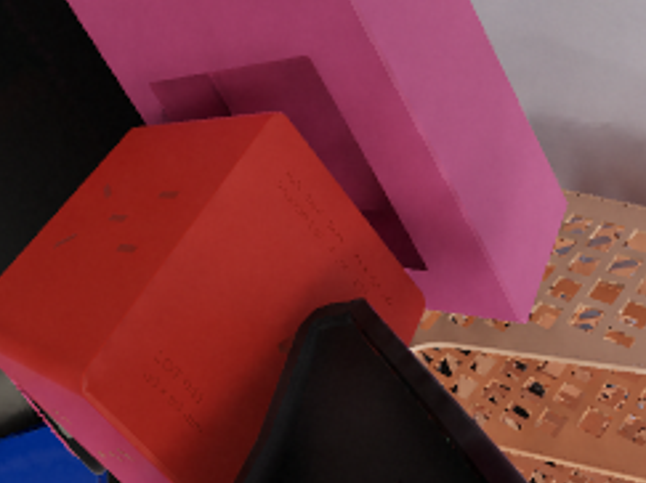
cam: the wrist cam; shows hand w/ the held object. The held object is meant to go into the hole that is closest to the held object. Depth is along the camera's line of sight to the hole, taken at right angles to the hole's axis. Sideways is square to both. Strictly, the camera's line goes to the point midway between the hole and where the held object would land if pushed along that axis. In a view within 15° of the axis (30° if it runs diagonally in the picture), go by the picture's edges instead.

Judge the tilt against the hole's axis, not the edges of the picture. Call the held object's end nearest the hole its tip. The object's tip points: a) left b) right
a

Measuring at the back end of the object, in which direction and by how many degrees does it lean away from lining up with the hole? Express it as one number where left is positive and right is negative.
-3°

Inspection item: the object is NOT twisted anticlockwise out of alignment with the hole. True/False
False

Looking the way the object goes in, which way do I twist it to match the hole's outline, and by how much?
Clockwise, 3°

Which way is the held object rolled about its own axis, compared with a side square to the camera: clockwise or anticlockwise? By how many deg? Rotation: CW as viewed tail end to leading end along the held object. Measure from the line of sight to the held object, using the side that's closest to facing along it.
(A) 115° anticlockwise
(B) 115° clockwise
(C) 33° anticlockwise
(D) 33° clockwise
D

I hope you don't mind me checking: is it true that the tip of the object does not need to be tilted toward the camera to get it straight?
Yes

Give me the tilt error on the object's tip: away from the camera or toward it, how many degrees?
Toward the camera, 6°

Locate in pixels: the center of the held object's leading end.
(271, 204)

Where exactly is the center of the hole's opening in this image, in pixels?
(277, 170)

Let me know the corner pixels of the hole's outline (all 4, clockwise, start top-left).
(147, 83), (308, 54), (429, 271), (255, 254)

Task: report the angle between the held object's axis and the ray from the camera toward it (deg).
66°

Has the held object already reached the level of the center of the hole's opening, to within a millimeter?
No

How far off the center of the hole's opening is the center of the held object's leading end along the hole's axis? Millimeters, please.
8.7 mm

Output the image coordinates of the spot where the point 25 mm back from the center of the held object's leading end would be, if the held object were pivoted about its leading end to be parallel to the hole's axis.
(211, 284)

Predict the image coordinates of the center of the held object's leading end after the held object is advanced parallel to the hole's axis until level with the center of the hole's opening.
(290, 179)
